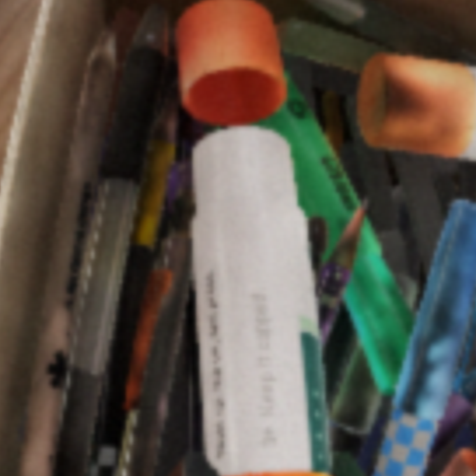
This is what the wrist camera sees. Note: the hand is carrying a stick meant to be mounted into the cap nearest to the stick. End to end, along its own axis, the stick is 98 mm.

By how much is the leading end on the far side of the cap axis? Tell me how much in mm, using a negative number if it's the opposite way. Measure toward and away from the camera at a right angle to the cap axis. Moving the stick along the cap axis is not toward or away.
0
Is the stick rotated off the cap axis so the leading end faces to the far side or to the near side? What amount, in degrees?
Near side, 1°
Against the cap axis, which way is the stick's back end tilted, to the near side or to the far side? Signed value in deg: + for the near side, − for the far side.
-1
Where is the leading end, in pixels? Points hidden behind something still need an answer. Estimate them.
(241, 153)
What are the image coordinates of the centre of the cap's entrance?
(234, 97)
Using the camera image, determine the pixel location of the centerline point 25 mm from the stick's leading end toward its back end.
(250, 244)
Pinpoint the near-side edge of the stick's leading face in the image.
(237, 126)
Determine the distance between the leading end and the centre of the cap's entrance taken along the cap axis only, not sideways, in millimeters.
18 mm
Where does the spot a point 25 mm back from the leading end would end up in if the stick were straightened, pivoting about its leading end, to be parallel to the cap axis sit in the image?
(251, 244)
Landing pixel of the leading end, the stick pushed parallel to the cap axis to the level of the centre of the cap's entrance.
(233, 96)
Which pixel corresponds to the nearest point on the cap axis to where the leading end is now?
(241, 154)
